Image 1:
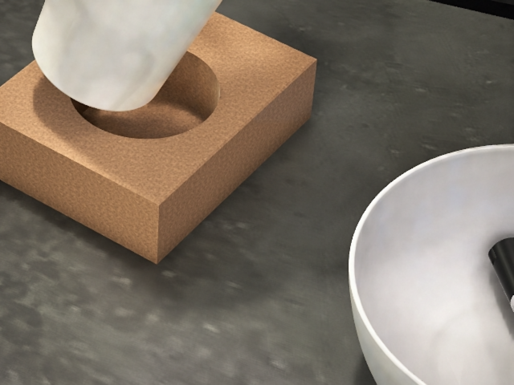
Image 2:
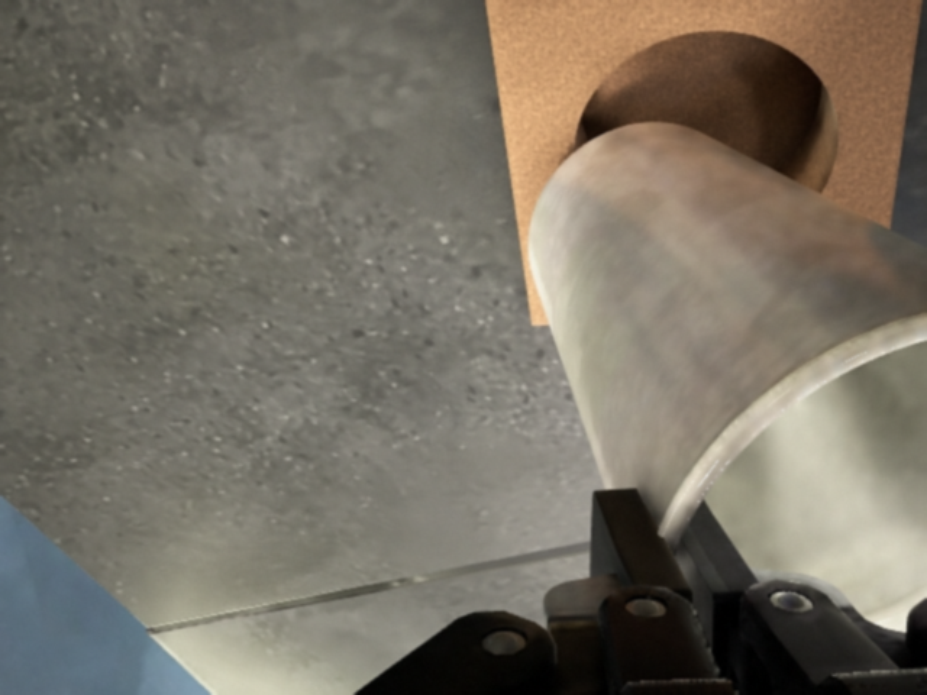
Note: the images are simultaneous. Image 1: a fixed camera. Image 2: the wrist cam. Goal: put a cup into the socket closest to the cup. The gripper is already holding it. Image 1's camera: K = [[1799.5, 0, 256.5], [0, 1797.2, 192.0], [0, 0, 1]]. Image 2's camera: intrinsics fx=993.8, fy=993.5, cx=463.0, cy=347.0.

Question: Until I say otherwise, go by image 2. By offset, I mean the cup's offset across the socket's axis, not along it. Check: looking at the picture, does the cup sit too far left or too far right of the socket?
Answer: Too far left
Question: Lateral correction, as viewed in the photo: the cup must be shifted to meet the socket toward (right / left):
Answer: Right
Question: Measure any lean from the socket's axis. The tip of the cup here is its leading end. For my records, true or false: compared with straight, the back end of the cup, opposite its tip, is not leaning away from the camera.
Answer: True
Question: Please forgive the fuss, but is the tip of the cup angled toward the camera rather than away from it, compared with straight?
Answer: No
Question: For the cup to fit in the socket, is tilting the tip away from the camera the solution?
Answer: No
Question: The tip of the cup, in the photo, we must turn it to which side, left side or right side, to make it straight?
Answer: right
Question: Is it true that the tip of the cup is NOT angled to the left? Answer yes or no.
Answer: no
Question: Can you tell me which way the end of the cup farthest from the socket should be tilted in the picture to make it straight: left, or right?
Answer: Left
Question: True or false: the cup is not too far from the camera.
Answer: False
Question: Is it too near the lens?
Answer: No
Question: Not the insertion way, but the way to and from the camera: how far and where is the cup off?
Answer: 14.6 mm too far from the camera
